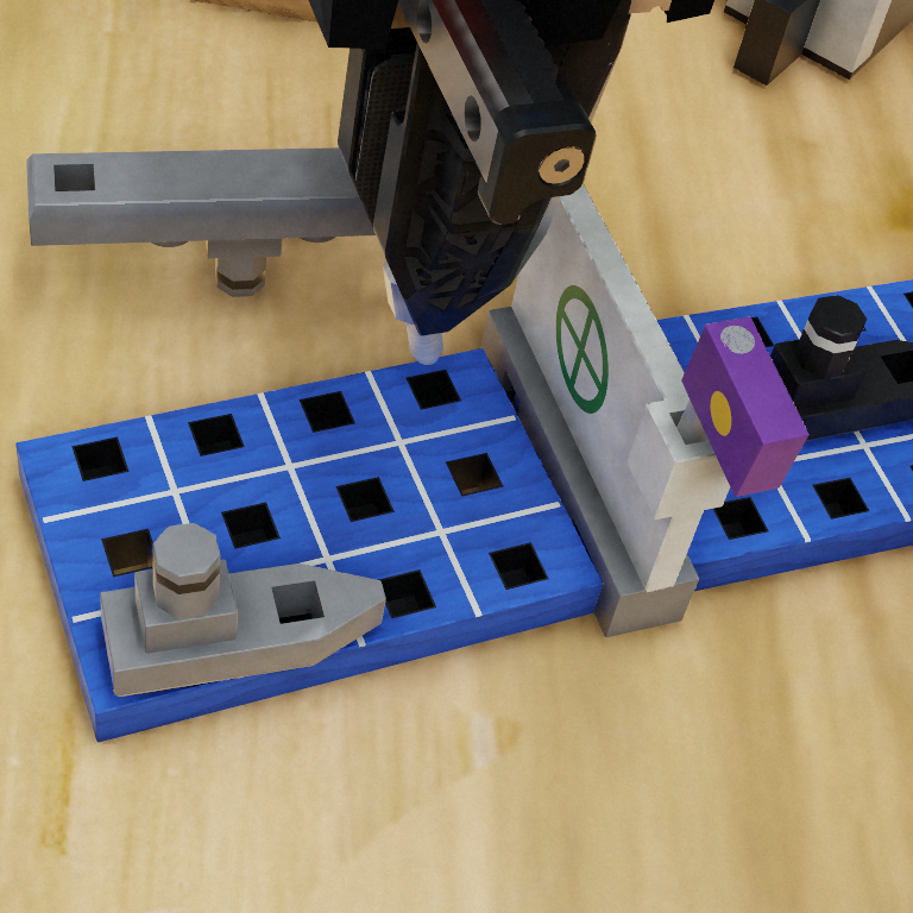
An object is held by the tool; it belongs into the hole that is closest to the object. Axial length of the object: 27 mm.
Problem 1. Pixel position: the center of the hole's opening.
(433, 389)

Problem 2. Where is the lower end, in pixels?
(427, 357)

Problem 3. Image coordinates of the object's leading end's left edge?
(414, 356)

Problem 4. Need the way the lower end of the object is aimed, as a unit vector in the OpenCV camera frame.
[0.07, 0.59, 0.80]

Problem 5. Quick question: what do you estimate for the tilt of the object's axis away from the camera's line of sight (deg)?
40°

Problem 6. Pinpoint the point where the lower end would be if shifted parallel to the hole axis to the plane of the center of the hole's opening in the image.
(421, 394)

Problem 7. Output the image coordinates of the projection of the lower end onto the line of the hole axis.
(440, 352)

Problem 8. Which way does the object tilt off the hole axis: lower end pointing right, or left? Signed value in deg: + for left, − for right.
-11

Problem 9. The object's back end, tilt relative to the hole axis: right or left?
Left

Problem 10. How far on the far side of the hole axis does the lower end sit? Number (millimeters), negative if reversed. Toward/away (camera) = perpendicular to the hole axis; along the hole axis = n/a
-1.9

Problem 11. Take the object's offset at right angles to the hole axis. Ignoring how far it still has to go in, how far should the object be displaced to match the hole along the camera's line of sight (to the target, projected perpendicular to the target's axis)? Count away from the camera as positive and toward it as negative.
+1.9 mm

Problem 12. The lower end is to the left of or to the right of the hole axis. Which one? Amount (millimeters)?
Left, 2.1 mm

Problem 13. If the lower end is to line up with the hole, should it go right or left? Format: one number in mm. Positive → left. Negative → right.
-2.1
